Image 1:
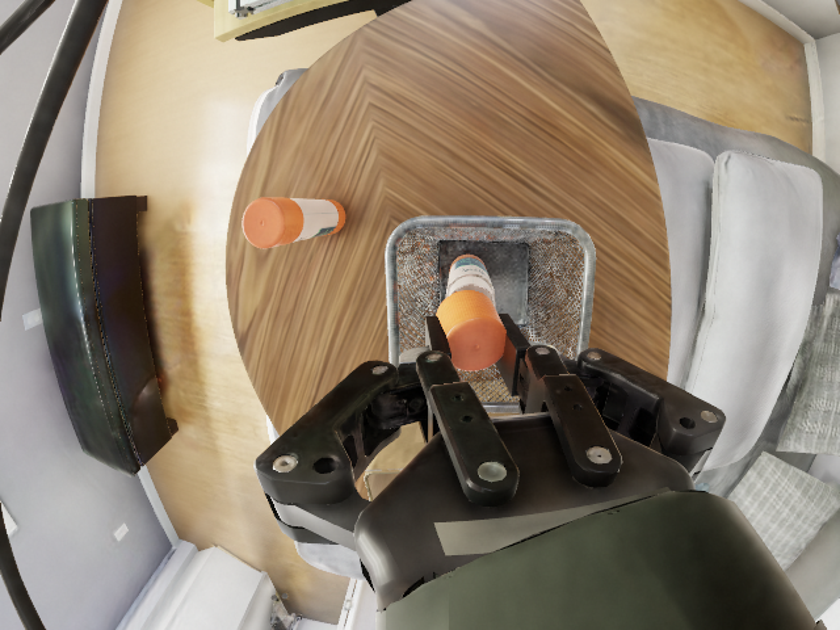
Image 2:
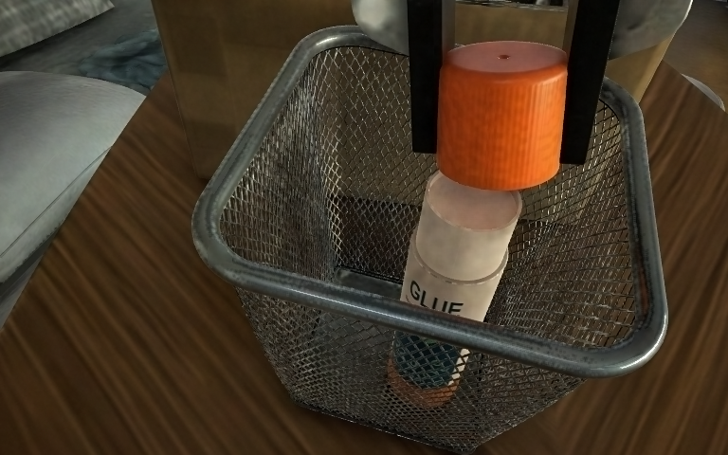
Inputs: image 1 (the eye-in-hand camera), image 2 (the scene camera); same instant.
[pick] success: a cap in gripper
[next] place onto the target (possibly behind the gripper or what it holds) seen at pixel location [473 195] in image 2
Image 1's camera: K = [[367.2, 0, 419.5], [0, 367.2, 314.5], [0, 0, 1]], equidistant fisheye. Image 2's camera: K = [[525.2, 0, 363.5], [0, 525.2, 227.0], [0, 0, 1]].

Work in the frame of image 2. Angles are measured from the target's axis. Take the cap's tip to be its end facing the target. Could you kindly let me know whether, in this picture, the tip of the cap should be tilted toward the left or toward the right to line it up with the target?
The tip should be tilted toward the left.
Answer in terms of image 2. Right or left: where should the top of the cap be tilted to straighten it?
right
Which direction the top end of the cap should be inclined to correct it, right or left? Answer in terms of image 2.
It should be inclined to the right.
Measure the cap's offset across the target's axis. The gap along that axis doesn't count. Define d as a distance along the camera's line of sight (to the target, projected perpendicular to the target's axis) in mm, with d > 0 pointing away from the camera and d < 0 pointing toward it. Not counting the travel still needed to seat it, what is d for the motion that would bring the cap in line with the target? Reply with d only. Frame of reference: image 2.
-2
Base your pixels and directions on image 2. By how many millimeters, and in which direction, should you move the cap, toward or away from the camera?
2 mm toward the camera
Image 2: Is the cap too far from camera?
Yes
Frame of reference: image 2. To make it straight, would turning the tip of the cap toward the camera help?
No
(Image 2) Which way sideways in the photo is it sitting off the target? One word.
right
